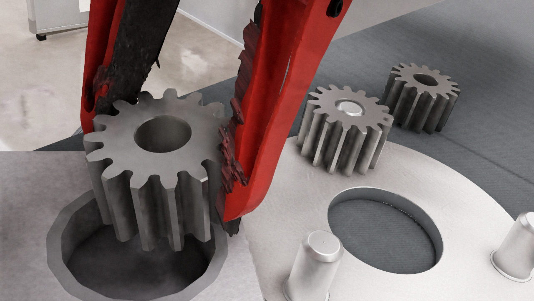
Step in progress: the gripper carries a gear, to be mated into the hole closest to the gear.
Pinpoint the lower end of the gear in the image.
(170, 195)

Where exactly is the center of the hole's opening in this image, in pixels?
(141, 237)

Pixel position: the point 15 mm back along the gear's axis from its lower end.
(166, 161)

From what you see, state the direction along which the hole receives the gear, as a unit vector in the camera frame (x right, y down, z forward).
[-0.19, 0.79, 0.58]

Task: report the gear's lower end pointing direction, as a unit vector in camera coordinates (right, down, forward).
[-0.05, 0.73, 0.68]

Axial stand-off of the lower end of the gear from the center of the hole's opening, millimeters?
7 mm

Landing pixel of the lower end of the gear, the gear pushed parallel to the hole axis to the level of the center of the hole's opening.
(168, 212)

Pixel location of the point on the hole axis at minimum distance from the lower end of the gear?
(142, 220)

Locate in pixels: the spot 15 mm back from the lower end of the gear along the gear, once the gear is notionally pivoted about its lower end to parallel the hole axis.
(174, 157)

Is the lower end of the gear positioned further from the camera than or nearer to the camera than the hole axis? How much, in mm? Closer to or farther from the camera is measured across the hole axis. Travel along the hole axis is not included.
11 mm further

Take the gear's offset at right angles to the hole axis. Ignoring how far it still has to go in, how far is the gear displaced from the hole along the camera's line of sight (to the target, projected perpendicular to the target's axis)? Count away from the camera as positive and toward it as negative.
+11 mm

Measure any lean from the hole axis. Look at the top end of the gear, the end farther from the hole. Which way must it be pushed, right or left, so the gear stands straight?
Right

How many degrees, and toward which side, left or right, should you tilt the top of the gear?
9 degrees, right

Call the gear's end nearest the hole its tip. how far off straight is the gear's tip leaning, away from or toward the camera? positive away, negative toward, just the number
+6°

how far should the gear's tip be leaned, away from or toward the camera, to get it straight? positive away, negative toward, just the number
-6°
